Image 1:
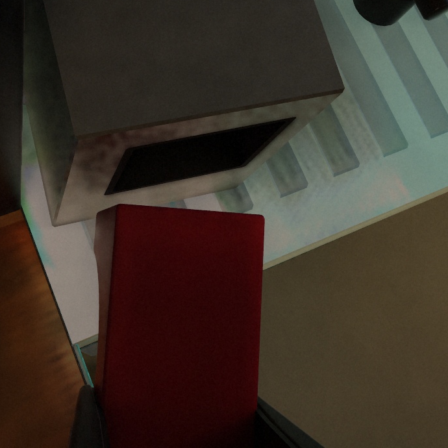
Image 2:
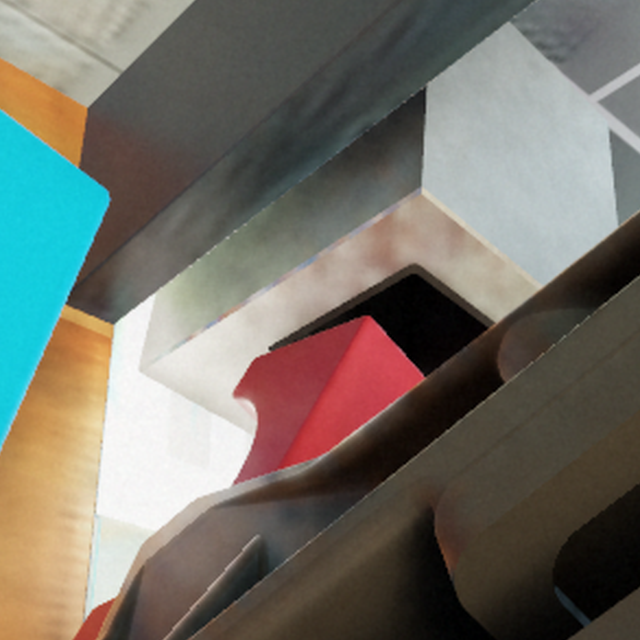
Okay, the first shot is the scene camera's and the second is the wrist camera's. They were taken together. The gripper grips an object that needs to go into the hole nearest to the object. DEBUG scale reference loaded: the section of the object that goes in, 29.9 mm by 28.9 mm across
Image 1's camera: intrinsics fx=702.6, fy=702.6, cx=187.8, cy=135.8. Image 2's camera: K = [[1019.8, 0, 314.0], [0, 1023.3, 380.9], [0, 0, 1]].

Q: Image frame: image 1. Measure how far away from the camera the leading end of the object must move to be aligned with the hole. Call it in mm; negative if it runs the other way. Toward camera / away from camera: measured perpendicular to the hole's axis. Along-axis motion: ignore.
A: -1

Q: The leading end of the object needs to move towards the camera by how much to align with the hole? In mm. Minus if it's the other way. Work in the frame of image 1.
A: +1

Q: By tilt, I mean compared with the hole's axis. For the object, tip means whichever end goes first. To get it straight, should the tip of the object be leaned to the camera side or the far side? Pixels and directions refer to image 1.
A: Lean it 5° to the far side.

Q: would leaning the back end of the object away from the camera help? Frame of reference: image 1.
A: no

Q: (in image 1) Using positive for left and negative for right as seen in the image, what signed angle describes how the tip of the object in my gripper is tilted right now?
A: -19°

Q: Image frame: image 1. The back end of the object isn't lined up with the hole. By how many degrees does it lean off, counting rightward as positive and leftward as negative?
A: -19°
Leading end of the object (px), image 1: (175, 212)
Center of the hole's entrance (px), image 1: (193, 158)
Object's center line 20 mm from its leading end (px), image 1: (169, 309)
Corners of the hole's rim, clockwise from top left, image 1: (133, 149), (286, 120), (240, 166), (111, 192)
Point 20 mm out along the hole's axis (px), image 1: (219, 249)
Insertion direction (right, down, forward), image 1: [-0.26, -0.93, 0.27]
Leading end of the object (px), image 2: (366, 398)
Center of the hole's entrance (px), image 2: (409, 358)
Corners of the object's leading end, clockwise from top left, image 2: (253, 356), (370, 311), (487, 442), (364, 469)
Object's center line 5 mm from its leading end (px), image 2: (355, 420)
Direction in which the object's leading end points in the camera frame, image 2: [0.41, -0.71, 0.57]
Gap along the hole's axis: 10 mm
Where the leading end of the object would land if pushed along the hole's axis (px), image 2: (370, 349)
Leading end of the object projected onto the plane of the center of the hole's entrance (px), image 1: (163, 168)
